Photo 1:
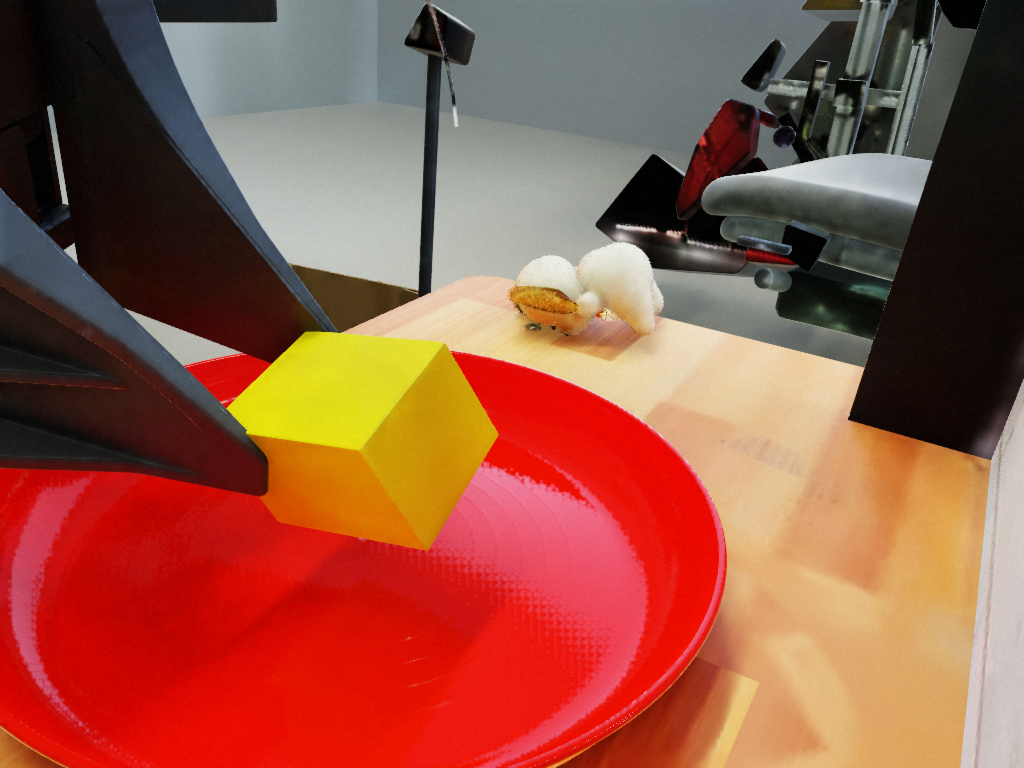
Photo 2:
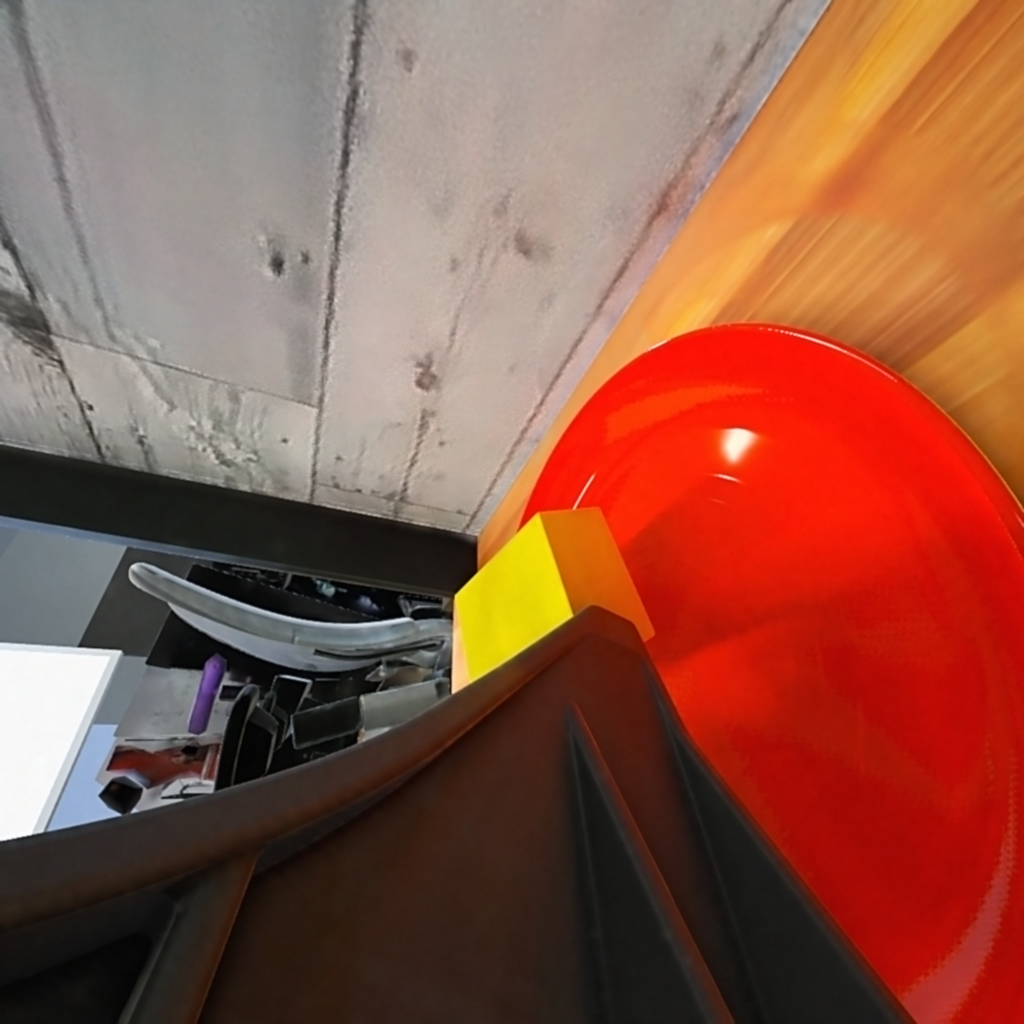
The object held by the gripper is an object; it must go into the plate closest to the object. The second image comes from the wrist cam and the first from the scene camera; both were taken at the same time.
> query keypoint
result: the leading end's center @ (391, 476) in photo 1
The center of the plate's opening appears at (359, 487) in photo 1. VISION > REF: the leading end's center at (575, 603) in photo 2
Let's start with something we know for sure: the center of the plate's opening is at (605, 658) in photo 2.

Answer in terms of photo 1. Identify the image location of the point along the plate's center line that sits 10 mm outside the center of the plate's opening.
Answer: (359, 453)
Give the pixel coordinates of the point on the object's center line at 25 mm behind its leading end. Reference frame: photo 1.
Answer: (366, 391)
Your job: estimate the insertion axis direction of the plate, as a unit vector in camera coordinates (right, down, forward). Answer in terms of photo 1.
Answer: [-0.07, 0.90, 0.43]
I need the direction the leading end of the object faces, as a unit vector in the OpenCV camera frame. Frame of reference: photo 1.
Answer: [0.15, 0.82, 0.56]
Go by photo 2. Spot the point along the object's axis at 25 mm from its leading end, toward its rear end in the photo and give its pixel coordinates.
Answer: (504, 593)
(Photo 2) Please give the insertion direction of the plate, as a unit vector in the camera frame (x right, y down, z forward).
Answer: [0.92, 0.18, 0.34]
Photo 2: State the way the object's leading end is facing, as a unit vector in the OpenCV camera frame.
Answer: [0.79, 0.21, 0.57]
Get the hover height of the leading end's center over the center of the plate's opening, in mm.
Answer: 11 mm
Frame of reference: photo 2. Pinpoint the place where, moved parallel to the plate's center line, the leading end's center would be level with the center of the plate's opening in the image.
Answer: (607, 607)
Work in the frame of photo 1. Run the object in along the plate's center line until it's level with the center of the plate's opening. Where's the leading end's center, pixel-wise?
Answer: (391, 514)
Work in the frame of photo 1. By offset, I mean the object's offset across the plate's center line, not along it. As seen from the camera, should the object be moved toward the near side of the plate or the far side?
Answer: far
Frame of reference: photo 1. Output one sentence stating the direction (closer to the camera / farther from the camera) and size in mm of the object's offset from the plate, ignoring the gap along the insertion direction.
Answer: The object is 12 mm closer to the camera.
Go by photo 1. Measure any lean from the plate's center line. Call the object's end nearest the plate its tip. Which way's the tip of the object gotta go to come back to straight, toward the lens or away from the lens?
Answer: Toward
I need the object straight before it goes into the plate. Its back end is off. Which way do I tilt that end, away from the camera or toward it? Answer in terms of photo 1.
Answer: Away from the camera.
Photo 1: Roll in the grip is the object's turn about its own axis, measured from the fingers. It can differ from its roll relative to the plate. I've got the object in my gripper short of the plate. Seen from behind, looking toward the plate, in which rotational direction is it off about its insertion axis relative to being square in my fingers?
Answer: Clockwise
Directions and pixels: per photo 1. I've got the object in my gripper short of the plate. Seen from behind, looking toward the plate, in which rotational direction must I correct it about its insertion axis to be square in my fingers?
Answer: Counter-clockwise
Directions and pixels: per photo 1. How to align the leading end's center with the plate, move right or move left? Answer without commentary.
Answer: left
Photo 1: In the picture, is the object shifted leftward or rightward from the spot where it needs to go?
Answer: It's shifted rightward.
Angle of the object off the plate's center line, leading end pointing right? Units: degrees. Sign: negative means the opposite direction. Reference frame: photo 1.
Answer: 14
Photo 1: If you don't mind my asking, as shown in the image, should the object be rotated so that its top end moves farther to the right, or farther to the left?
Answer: Its top end should move 14° farther to the right.
